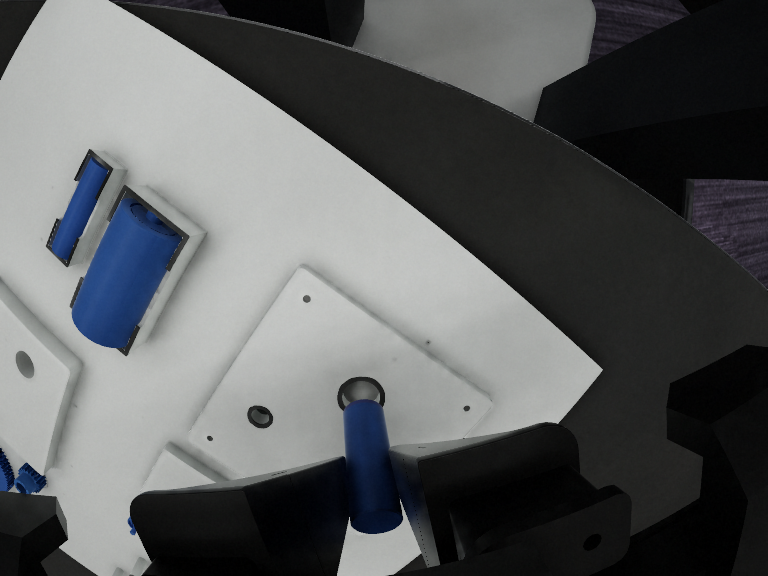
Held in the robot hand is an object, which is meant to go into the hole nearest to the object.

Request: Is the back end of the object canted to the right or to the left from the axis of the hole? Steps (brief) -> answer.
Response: Leading end at (363, 413)
30 mm back along its center line: (371, 473)
If it were straight, that would be at (365, 459)
The difference has a component of 5.4 px to the right
At about 3.03 px/mm, that's 5.4 / 3.03 = 1.8 mm
Its back end leans asin(1.8 / 30) = 3° that way, so its leading end points to the left
Answer: Right
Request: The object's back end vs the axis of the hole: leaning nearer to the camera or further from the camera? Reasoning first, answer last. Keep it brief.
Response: If it were straight, the object would be seen about 31° from end-on
It's seen about 45° from end-on
Its back end leans 45 - 31 = 14° further from the camera, so its leading end points nearer to the camera
Answer: Further
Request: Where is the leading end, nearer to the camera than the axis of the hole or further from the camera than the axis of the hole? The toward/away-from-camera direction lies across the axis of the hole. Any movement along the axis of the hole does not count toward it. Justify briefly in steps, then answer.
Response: Leading end at (363, 413), hole at (361, 397)
Gap along the axis ≈ 24.1 mm
Pushed straight in, it lands at (362, 385)
Its miss has a component of 11.9 px nearer to the camera
Scale that way ≈ 1.95 px/mm
Offset = 11.9 / 1.95 = 6.1 mm
Answer: Nearer
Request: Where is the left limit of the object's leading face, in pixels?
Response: (342, 414)
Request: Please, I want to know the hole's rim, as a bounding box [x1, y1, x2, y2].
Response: [342, 381, 380, 413]
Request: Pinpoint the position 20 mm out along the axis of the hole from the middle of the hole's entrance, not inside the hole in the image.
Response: (361, 420)
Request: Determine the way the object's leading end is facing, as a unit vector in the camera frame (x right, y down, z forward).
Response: [-0.12, -0.45, 0.89]
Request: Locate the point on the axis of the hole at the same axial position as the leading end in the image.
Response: (362, 426)
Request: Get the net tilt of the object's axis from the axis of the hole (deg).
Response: 14 deg
